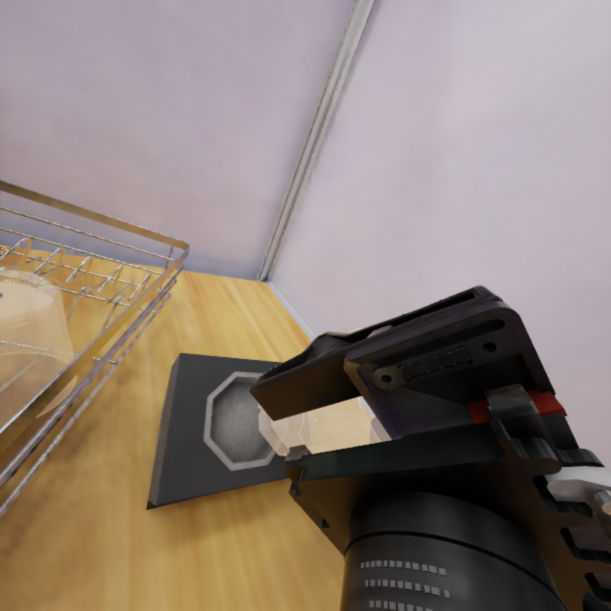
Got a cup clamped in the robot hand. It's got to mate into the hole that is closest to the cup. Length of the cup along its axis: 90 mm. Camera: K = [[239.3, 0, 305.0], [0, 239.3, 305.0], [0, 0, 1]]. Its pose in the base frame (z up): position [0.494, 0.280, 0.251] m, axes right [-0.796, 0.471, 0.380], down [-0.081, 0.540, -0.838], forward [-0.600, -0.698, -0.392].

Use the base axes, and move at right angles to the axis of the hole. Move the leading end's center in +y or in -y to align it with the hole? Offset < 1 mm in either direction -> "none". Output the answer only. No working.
-y
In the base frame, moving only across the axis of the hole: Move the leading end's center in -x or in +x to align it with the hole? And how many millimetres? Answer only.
+x, 21 mm
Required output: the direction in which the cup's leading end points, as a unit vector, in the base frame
[0.28, -0.49, -0.82]
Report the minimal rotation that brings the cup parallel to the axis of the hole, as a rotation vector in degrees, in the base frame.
[1, 14, -8]
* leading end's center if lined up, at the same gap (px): [263, 411]
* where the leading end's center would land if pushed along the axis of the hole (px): [271, 415]
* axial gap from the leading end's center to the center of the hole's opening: 25 mm
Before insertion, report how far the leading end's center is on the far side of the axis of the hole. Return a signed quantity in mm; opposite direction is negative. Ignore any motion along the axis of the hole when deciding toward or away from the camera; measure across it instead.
20
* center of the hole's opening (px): [250, 415]
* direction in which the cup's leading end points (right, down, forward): [-0.77, 0.40, 0.50]
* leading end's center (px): [285, 410]
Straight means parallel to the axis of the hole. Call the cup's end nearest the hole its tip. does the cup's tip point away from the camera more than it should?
no
